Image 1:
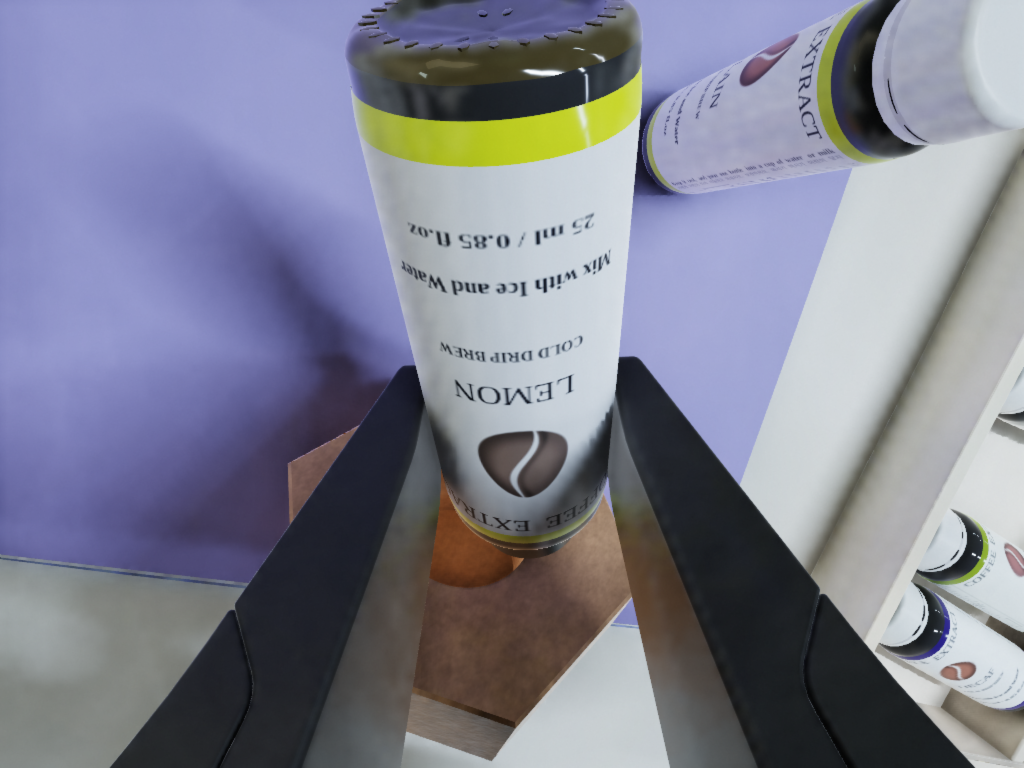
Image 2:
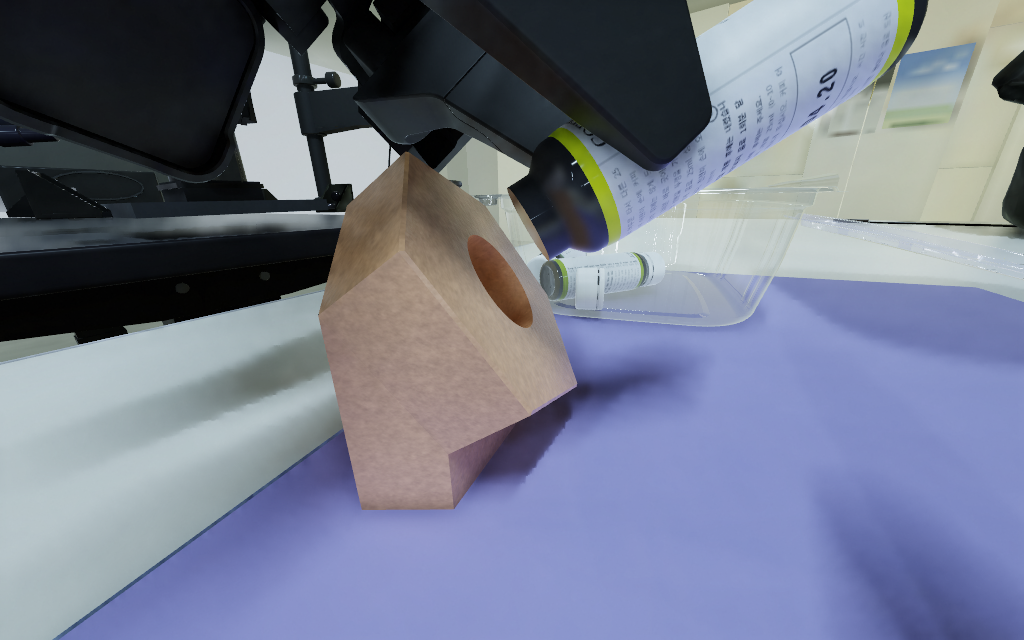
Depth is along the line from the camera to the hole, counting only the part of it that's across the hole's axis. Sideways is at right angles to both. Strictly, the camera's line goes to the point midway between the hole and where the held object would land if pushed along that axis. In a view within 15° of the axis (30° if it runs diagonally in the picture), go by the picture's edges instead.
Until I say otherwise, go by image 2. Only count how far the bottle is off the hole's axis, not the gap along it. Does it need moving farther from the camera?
Yes.

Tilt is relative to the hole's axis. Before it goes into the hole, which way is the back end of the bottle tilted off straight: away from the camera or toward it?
The back end is tilted 15° away from the camera.

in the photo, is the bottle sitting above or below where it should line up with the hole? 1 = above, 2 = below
1

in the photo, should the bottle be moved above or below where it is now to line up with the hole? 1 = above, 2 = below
2

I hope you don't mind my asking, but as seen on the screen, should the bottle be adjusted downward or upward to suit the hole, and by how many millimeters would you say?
Downward, 6.7 mm
